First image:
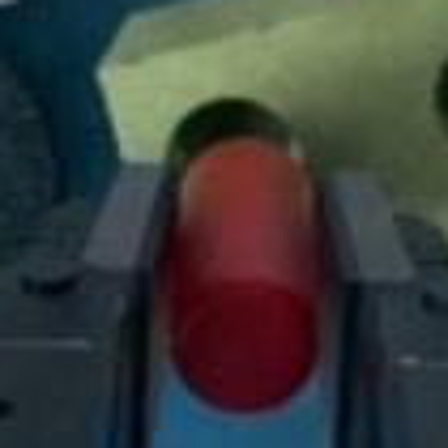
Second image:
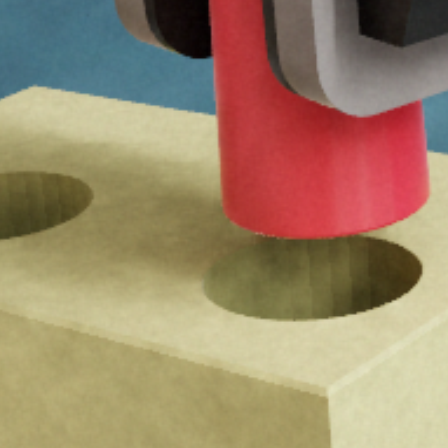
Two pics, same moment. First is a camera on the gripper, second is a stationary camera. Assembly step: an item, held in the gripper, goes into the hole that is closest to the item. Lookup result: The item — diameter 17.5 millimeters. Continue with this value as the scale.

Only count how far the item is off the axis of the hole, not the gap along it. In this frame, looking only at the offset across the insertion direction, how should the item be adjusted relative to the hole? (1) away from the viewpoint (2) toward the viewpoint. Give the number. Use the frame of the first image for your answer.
2

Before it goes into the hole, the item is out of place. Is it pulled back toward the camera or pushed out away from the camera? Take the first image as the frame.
Pushed out

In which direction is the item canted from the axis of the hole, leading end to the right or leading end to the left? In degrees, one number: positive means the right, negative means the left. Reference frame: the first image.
0

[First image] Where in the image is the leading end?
(245, 201)

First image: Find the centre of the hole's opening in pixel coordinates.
(232, 164)

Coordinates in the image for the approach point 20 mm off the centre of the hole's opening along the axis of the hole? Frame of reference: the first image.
(229, 215)

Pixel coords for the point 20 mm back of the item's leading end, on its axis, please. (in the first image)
(245, 258)

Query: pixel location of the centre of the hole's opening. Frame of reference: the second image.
(311, 275)

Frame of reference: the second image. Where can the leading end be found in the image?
(326, 200)

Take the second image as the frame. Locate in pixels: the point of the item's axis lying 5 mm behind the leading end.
(321, 144)

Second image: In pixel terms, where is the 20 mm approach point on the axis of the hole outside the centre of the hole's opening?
(293, 45)

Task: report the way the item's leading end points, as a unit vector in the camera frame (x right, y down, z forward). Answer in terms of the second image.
[0.11, 0.91, 0.40]

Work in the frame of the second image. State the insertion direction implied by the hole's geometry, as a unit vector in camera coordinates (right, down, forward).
[0.10, 0.91, 0.40]

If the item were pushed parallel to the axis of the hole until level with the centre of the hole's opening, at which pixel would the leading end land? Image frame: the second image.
(330, 257)

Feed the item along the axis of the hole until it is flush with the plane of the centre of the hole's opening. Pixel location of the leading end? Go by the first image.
(245, 189)
